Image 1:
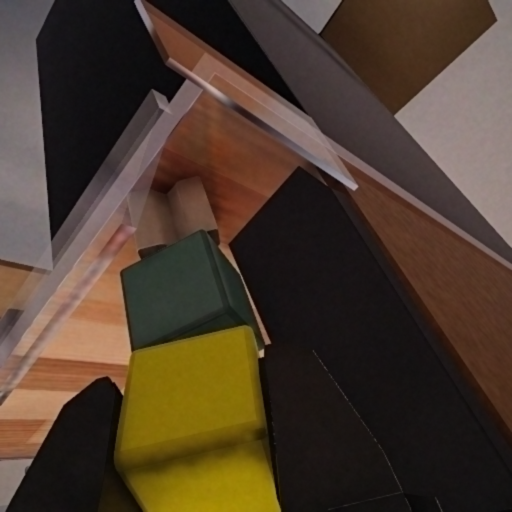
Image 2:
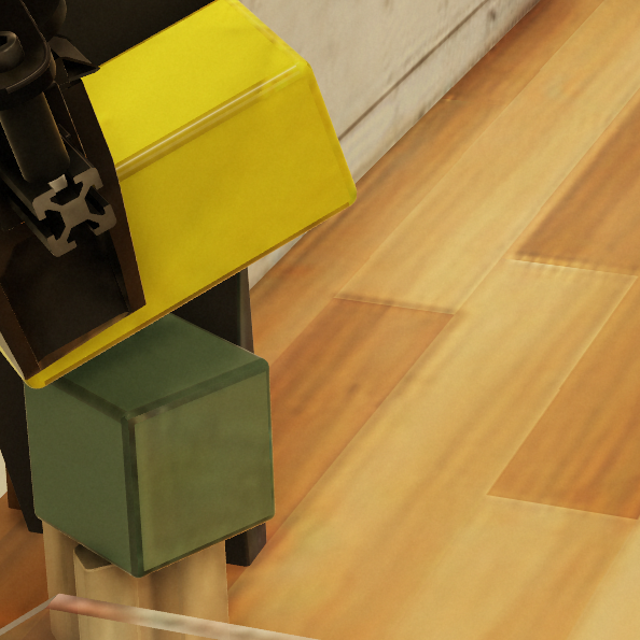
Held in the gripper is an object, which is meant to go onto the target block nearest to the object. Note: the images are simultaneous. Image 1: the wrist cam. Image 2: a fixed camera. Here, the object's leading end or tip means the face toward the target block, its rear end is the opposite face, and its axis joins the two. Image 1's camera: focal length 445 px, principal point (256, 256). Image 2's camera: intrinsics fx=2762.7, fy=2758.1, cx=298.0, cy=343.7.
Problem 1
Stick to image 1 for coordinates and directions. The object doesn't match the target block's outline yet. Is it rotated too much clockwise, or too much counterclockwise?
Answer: It's rotated too much clockwise.
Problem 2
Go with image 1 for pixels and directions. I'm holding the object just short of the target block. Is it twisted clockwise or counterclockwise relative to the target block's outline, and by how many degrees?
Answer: Clockwise, 14 degrees.
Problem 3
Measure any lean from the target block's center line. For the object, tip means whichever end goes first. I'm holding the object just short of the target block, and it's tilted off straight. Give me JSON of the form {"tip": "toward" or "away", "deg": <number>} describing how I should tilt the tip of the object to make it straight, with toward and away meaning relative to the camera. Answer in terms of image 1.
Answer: {"tip": "toward", "deg": 19}
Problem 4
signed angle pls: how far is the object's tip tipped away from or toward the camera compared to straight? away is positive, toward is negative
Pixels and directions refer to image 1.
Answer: +19°
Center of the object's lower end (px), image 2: (163, 257)
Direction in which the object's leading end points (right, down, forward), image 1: [-0.12, -0.52, 0.84]
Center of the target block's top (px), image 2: (144, 358)
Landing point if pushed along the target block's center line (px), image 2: (169, 354)
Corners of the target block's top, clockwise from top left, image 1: (129, 357), (230, 308), (268, 348), (183, 389)
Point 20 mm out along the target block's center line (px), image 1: (223, 421)
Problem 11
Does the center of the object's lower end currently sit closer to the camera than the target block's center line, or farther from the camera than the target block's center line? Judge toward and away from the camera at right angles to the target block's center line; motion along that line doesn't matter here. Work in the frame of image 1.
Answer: Farther
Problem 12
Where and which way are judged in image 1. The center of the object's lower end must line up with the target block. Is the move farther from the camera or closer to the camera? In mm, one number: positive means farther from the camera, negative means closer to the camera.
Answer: -4.1
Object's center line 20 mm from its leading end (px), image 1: (225, 491)
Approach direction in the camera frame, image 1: [-0.30, -0.74, 0.60]
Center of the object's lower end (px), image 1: (220, 417)
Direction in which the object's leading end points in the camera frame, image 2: [0.28, 0.72, 0.64]
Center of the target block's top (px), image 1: (204, 353)
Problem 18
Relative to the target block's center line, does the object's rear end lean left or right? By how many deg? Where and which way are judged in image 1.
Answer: Left, 9°
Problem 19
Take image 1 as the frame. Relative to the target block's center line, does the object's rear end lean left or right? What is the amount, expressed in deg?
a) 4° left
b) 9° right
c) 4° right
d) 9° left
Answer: d
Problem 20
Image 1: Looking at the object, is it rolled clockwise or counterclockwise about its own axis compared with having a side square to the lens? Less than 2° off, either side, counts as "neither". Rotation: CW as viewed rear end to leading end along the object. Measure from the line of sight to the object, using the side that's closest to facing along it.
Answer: Counterclockwise
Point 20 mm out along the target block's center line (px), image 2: (137, 245)
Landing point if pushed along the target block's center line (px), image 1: (205, 359)
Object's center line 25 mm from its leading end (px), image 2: (112, 137)
